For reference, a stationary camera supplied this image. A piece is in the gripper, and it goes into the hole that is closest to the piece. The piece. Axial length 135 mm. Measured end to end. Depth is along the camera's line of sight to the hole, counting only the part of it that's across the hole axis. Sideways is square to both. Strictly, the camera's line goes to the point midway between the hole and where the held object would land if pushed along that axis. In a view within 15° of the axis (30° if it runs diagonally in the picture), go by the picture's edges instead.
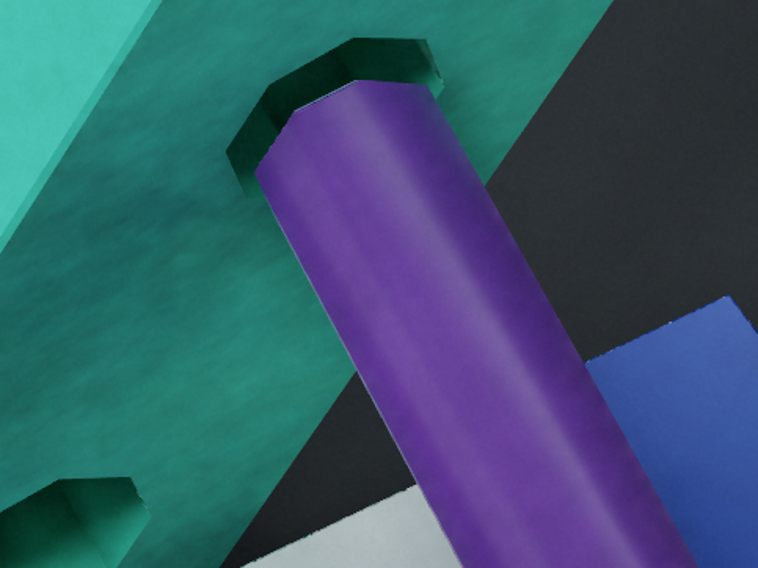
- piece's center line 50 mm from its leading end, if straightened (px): (596, 542)
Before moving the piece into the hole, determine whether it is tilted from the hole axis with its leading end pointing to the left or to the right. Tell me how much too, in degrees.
right, 3 deg
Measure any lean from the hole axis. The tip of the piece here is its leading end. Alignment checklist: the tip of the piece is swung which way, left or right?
right
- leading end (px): (343, 138)
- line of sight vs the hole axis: 58 deg
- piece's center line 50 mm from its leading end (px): (565, 543)
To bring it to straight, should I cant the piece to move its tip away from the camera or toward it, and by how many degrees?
Tip toward the camera, 3°
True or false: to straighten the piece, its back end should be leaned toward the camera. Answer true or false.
false
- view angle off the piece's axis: 55 deg
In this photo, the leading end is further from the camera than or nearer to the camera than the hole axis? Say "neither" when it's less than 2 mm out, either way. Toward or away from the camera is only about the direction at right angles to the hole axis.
neither
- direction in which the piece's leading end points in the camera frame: [-0.36, -0.70, 0.61]
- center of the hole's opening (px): (335, 118)
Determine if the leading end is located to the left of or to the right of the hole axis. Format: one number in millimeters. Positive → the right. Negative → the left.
-0.3
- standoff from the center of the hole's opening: 2.4 mm
